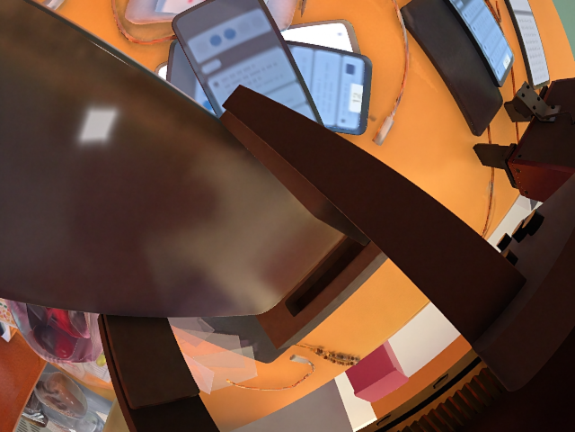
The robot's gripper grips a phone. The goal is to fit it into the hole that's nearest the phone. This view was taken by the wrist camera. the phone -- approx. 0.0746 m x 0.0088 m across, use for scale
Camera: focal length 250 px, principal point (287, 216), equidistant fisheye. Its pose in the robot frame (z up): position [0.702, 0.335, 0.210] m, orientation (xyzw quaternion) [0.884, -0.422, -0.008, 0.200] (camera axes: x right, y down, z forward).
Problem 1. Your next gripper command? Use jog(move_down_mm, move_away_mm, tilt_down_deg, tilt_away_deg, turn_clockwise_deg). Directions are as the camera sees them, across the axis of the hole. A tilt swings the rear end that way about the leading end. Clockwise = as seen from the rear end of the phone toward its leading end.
jog(0.0, 0.0, -1, 1, 0)
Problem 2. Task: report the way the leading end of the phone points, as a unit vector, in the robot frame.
[0.00, -0.82, -0.57]
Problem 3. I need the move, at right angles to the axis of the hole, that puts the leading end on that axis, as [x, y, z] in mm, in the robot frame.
[0.0, 0.0, 0.0]
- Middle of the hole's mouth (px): (326, 272)
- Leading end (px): (304, 268)
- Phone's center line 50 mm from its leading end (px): (245, 256)
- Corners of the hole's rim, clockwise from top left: (361, 222), (375, 236), (293, 317), (283, 302)
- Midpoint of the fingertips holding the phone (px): (178, 243)
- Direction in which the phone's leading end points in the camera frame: [0.52, 0.26, 0.81]
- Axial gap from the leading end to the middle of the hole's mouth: 31.6 mm
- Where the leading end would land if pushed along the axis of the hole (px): (326, 272)
